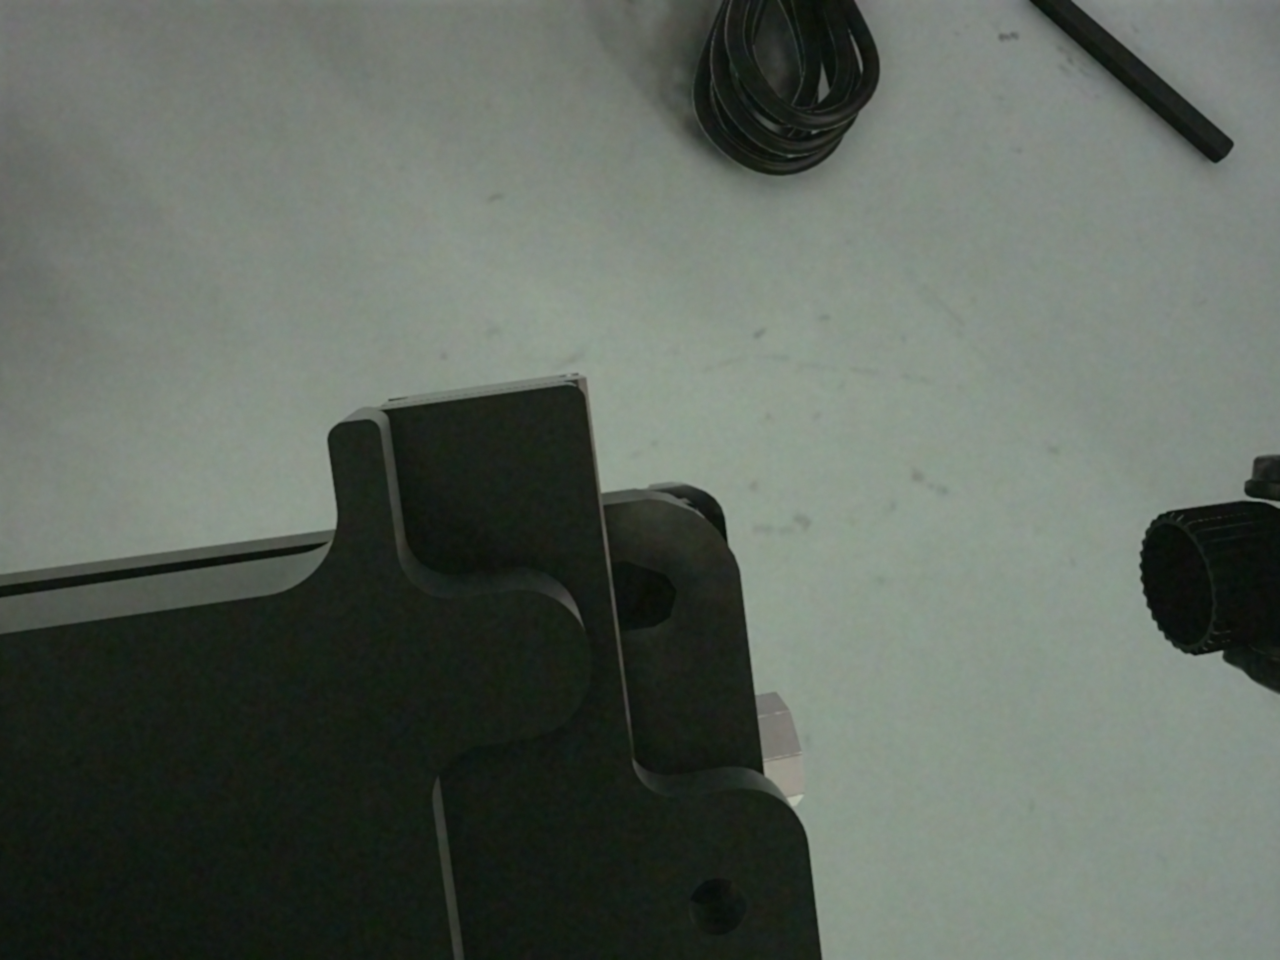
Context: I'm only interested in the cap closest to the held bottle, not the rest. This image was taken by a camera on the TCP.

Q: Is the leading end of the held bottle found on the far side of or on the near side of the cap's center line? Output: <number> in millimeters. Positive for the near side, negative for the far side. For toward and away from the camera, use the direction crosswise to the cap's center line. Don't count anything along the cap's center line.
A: -4

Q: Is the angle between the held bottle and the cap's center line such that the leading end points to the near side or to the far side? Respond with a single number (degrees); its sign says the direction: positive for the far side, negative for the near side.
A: 0

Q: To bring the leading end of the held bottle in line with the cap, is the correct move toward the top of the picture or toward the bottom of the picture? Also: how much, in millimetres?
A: Up, 9 mm

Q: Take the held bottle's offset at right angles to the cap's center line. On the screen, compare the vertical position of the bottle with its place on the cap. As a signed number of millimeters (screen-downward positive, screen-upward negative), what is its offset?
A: +9 mm

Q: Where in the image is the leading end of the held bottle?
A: x=786, y=748

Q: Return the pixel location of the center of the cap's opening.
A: x=1176, y=584

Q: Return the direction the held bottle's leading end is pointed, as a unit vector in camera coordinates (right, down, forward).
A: [0.97, -0.16, 0.19]

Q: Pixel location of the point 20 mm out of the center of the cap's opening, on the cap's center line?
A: x=1006, y=615

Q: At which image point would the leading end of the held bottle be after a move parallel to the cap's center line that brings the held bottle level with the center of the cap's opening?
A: x=1176, y=672

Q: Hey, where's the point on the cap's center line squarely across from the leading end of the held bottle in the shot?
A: x=778, y=656

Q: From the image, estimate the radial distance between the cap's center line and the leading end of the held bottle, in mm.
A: 10 mm
